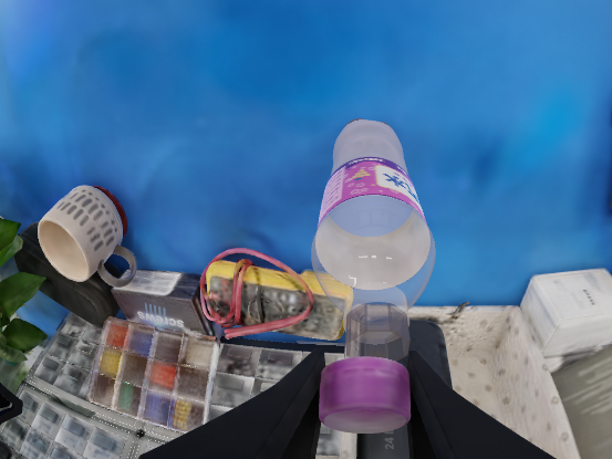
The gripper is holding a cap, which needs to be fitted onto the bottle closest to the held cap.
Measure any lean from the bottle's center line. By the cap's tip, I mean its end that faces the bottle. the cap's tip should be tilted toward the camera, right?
no

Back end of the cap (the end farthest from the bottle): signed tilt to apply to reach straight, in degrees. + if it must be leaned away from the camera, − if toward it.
-5°

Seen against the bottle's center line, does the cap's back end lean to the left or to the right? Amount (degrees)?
0 degrees

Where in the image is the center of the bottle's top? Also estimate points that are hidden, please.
(377, 349)

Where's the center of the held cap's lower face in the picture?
(364, 377)

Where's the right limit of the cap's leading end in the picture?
(408, 375)

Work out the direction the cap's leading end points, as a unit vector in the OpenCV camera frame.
[0.02, -0.62, 0.79]

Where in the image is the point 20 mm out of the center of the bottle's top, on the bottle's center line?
(379, 396)

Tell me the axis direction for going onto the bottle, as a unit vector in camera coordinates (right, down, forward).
[0.01, -0.54, 0.84]

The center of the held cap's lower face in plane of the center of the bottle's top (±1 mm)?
no

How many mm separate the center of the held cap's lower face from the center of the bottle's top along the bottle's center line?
12.0 mm

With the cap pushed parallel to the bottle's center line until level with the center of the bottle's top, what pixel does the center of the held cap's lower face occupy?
(364, 349)

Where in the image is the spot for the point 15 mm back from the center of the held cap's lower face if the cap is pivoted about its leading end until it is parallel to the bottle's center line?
(365, 415)

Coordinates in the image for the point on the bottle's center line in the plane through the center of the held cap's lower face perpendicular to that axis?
(378, 376)
